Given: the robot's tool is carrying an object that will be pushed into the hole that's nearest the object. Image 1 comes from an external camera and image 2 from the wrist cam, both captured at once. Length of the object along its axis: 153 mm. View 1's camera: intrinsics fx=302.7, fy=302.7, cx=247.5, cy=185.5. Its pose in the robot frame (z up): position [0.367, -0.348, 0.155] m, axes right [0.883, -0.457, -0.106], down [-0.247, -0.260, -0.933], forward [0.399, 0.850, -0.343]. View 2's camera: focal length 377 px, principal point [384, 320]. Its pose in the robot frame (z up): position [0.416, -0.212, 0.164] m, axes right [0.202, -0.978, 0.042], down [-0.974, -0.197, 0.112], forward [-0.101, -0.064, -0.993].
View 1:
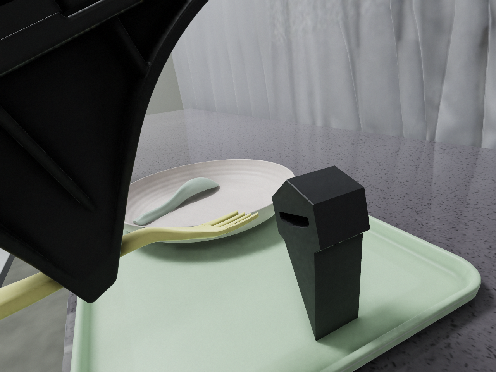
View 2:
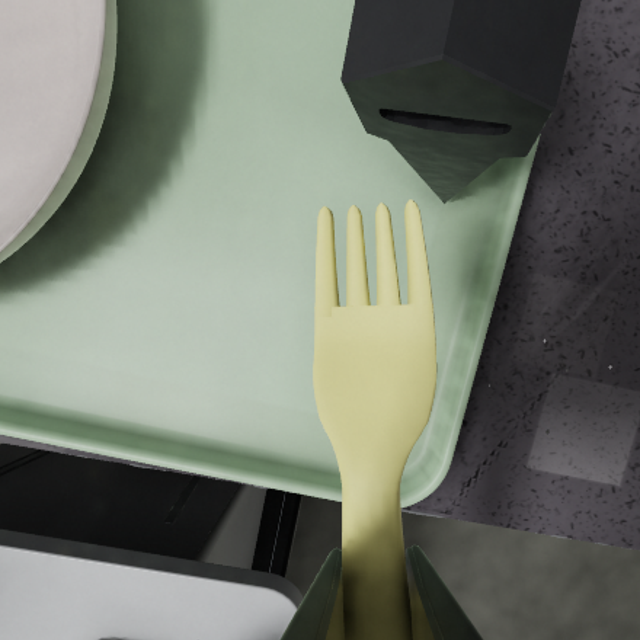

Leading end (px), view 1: [247, 213]
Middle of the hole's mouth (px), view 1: [293, 220]
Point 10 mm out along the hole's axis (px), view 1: [278, 226]
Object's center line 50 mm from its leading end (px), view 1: [166, 253]
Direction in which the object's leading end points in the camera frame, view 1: [0.75, -0.31, 0.59]
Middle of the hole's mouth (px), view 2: [443, 124]
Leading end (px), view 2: [368, 204]
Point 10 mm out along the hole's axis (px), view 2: [433, 170]
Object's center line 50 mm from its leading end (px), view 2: [378, 434]
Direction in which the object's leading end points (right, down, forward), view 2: [-0.04, -0.99, -0.12]
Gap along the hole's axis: 21.5 mm
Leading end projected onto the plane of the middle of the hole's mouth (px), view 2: [389, 97]
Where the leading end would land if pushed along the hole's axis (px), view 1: [280, 203]

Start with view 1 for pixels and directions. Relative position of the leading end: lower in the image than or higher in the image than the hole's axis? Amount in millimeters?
Higher, 11.6 mm

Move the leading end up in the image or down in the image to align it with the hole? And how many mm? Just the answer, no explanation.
Down, 11.6 mm

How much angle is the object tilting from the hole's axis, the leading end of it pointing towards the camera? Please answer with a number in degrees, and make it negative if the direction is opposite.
-12.0

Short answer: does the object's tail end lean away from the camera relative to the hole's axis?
No

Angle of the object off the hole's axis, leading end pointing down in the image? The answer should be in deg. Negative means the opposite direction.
-7.2

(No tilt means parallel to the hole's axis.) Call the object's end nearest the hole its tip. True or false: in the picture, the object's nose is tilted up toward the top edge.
True

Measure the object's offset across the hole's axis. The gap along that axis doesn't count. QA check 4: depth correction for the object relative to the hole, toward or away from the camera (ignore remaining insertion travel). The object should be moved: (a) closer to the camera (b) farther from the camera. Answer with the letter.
a

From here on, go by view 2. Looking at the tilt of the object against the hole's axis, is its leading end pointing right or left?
Left
